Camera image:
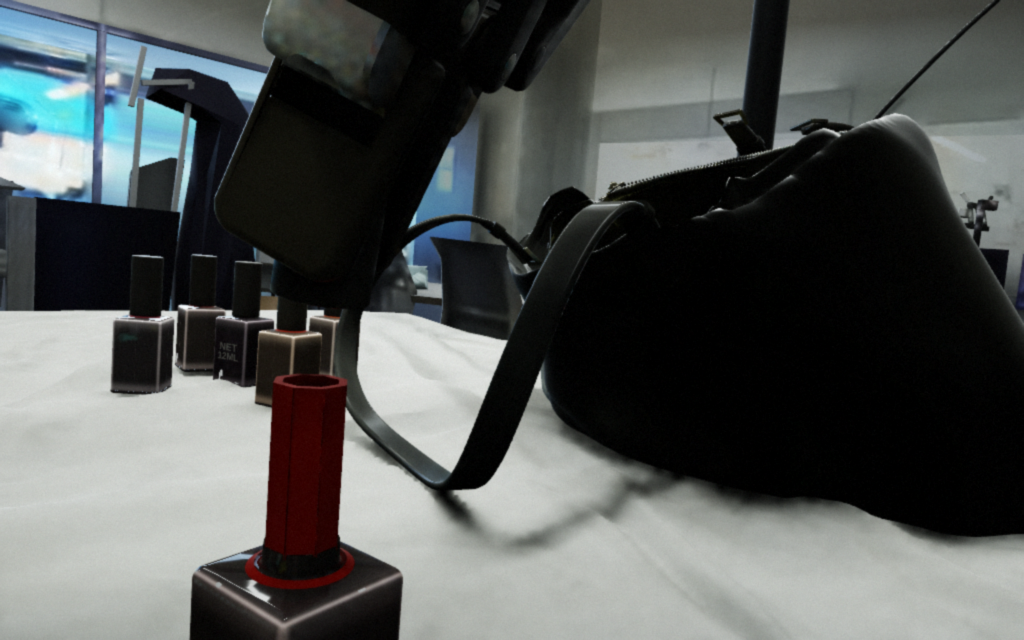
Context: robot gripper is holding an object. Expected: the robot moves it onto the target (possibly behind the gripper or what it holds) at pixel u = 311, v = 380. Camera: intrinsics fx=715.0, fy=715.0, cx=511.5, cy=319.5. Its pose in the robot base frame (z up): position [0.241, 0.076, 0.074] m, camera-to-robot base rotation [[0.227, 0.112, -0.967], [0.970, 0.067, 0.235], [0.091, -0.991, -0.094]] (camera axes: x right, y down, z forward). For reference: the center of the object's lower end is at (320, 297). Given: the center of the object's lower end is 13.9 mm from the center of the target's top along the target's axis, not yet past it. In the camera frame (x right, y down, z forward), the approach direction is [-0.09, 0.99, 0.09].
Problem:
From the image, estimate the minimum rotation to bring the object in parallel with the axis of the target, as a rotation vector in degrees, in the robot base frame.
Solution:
[5, -6, 0]
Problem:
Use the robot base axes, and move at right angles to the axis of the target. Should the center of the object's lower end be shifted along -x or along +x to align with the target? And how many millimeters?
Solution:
3.9 mm +x
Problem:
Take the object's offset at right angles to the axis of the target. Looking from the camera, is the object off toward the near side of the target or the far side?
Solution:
Far side
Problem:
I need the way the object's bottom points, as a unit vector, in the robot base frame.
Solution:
[-0.10, -0.09, -0.99]
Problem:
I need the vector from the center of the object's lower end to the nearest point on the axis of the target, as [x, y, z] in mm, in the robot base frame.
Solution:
[3.9, -0.5, 0.0]
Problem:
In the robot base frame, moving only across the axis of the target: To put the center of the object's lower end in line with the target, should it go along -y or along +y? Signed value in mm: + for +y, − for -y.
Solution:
-0.5
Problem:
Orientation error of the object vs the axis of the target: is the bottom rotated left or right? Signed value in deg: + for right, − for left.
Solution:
-5
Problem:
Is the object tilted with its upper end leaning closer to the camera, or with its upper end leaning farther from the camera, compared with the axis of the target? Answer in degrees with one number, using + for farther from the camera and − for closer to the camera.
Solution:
-6
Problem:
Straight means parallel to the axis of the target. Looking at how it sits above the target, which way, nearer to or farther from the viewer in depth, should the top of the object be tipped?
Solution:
Away from the viewer
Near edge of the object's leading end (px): (319, 307)
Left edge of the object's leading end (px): (269, 289)
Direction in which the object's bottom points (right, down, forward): [-0.20, 0.96, 0.17]
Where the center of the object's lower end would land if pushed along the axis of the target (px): (315, 376)
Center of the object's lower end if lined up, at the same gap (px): (316, 299)
